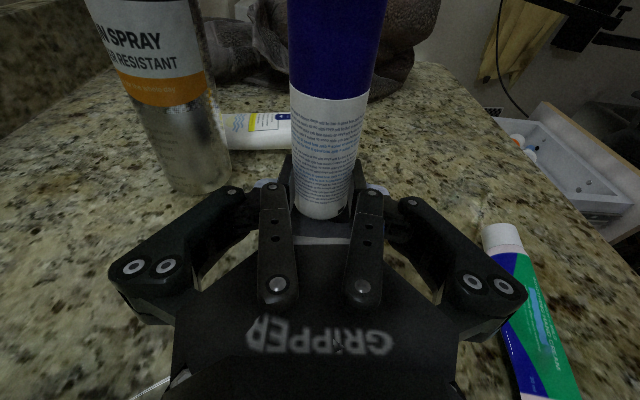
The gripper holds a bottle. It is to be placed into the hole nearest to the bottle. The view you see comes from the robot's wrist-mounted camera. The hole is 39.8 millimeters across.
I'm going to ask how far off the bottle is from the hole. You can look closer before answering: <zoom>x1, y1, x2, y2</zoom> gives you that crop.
<zoom>80, 0, 460, 380</zoom>
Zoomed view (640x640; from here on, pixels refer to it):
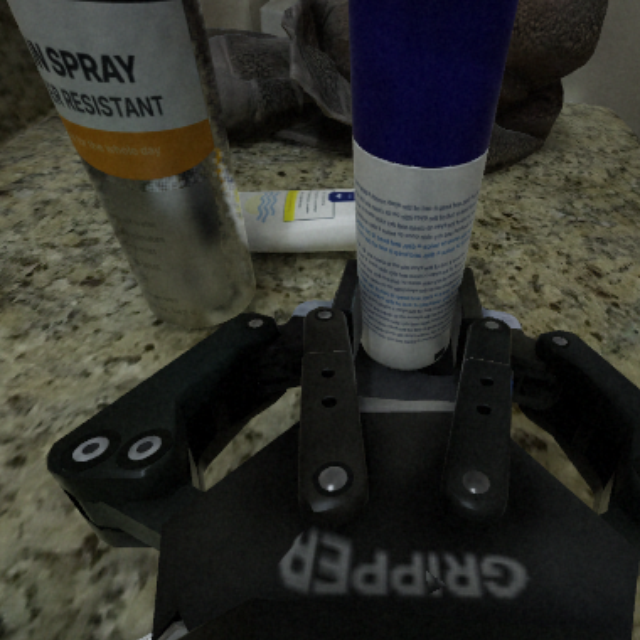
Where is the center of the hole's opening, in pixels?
[435, 339]
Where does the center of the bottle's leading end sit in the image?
[404, 338]
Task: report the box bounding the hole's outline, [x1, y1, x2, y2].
[389, 307, 480, 376]
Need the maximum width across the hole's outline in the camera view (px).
93 px
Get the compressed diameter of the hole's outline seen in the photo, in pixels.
67 px
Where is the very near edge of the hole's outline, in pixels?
[428, 375]
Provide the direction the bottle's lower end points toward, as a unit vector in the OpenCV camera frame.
[-0.06, 0.67, 0.74]
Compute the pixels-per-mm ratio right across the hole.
2.3
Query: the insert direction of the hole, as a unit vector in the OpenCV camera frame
[-0.11, 0.67, 0.73]
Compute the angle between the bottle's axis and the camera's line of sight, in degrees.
42 degrees
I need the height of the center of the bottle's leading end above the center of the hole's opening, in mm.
0.9 mm
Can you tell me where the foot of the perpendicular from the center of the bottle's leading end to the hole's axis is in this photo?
[435, 337]
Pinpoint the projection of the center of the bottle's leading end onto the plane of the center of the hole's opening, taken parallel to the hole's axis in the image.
[404, 340]
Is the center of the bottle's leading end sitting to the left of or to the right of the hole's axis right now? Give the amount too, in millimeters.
left, 12.9 mm
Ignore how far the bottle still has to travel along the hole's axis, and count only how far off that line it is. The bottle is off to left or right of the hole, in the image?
Left
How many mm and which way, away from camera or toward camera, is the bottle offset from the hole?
4.3 mm toward the camera.
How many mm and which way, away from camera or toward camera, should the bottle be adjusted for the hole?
4.3 mm away from the camera.
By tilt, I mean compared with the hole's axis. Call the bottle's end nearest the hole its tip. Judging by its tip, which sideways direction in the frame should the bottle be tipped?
Left
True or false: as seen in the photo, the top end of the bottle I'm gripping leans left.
True
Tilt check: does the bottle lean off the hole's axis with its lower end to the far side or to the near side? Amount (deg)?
far side, 1 degree
